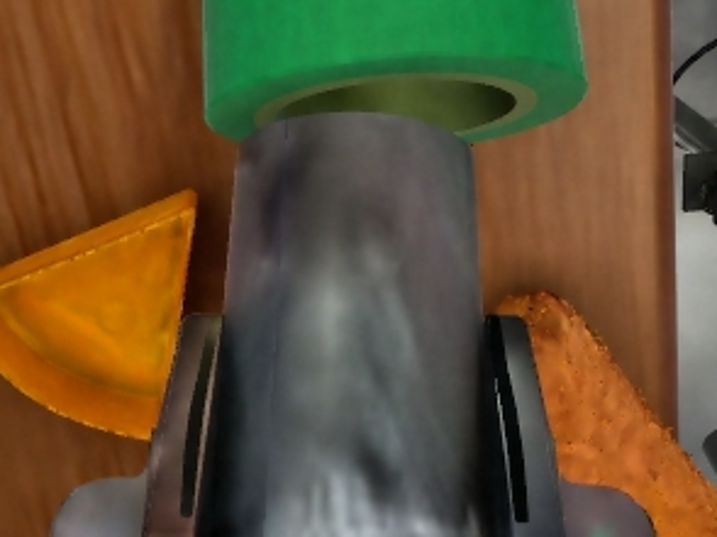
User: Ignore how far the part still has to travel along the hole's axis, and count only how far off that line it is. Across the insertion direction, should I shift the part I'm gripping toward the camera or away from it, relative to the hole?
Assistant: I should shift it away from the camera.
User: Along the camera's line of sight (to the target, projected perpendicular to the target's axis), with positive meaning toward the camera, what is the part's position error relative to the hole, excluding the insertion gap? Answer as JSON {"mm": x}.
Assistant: {"mm": 11.6}
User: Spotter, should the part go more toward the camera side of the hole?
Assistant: No
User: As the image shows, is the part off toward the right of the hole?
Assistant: No
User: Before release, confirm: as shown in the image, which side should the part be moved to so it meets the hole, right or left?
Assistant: Right
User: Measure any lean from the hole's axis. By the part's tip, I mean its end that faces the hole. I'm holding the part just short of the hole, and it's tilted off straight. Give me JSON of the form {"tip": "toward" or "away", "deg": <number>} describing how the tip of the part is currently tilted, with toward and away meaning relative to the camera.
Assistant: {"tip": "away", "deg": 11}
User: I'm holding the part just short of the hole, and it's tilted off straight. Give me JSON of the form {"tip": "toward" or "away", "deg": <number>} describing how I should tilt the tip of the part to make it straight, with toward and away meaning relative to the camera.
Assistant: {"tip": "toward", "deg": 11}
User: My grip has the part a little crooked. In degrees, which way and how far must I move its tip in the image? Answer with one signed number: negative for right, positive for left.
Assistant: 4°
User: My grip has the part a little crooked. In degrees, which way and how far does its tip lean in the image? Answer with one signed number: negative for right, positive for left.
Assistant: -4°
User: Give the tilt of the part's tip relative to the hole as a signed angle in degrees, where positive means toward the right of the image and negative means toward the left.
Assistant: +4°
